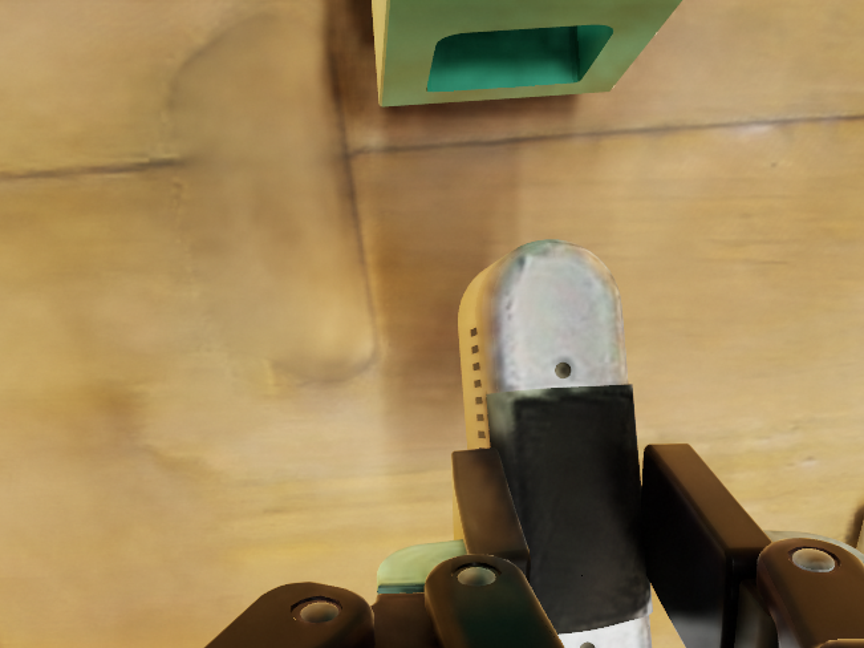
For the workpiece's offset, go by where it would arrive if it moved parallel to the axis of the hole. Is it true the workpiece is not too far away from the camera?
No
